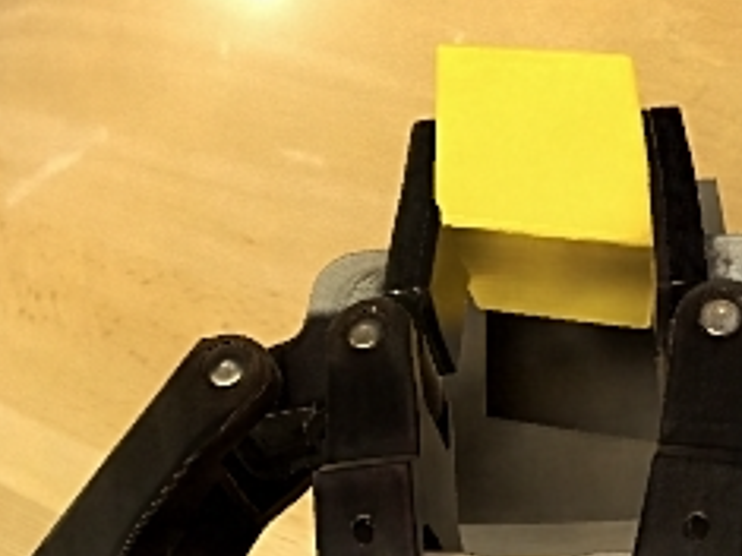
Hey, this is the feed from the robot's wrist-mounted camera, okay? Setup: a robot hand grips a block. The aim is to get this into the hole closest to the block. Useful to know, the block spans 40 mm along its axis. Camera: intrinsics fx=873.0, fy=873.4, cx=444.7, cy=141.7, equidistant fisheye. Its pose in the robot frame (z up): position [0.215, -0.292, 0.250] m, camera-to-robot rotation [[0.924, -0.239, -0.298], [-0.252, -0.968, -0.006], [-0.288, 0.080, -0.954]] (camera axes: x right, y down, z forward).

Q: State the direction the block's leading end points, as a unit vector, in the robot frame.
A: [-0.19, -0.53, -0.82]
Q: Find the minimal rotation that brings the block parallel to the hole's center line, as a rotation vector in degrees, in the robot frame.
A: [-7, 6, -2]
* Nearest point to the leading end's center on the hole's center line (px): (575, 329)
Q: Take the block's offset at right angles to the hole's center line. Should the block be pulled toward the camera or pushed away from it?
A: pulled
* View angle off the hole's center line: 25°
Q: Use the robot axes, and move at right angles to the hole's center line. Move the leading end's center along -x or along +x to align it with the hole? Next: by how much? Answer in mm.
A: +x, 1.6 mm
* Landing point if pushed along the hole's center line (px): (558, 253)
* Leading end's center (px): (558, 238)
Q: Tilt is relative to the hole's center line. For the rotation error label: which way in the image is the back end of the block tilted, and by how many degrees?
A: Left, 5°
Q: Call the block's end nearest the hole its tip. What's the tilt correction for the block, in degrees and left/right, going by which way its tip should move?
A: 5° left
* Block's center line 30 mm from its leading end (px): (544, 164)
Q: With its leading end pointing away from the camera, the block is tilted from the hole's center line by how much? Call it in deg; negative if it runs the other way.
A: 8
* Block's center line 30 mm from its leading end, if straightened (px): (560, 142)
